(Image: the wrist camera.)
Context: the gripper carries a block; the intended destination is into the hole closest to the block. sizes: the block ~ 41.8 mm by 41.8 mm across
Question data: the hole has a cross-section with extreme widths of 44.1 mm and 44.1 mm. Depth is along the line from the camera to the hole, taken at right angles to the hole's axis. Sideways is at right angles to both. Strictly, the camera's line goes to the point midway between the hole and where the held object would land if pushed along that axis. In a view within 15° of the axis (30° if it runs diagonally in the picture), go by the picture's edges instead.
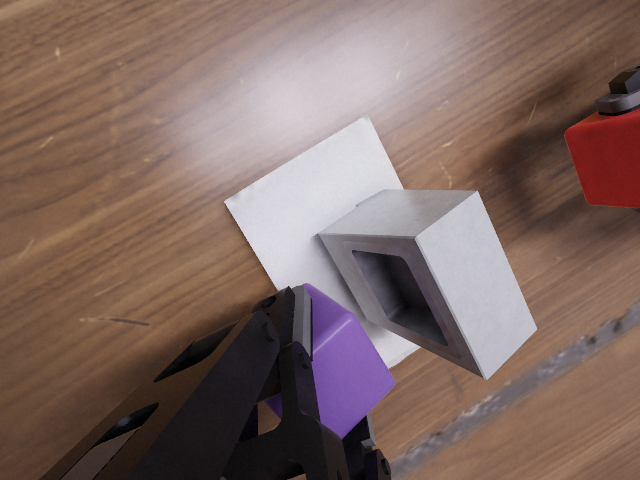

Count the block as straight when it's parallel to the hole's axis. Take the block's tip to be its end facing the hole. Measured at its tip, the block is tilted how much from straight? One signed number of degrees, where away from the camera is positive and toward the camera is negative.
-3°
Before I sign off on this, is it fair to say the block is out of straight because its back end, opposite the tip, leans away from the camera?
Yes
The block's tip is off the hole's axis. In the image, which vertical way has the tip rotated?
Up
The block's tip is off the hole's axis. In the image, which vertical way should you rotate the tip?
Down
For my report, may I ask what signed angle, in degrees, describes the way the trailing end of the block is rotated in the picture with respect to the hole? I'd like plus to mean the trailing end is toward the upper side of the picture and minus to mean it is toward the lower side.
-3°
